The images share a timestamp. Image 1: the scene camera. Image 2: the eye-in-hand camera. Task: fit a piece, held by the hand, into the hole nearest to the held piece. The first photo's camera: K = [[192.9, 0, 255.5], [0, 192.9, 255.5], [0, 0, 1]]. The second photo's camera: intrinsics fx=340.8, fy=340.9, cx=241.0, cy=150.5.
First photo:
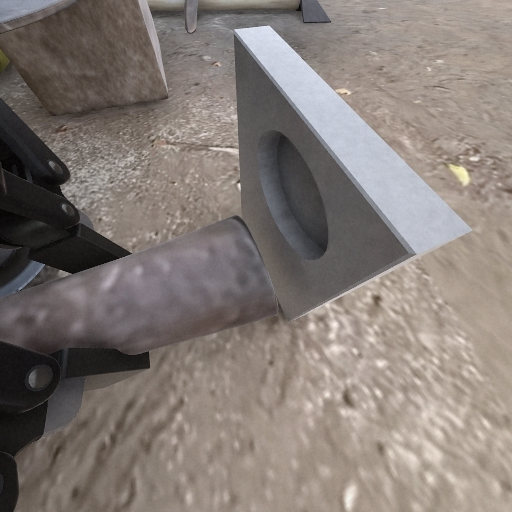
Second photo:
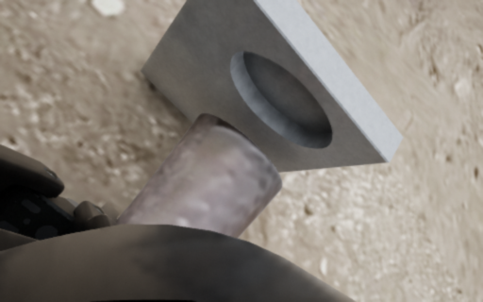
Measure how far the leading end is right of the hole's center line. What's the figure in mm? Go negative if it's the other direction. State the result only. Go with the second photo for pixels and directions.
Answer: 0

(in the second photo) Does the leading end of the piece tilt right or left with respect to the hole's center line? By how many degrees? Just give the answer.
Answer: 1° right

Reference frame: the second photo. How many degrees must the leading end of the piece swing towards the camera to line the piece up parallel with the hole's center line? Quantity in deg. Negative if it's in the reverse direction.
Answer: -1

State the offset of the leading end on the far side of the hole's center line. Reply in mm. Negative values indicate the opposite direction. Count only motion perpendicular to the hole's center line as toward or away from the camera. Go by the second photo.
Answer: +34

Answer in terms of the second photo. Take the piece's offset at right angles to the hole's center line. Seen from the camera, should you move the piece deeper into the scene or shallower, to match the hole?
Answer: Shallower
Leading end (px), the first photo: (255, 262)
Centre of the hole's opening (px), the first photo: (284, 196)
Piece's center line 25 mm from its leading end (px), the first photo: (208, 278)
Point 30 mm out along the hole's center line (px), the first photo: (212, 218)
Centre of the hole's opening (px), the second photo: (279, 104)
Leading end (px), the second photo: (240, 152)
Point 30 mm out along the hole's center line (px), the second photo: (240, 153)
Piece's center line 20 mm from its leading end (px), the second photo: (216, 181)
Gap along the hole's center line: 15 mm
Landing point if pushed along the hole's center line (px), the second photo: (257, 131)
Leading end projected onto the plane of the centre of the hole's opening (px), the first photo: (282, 252)
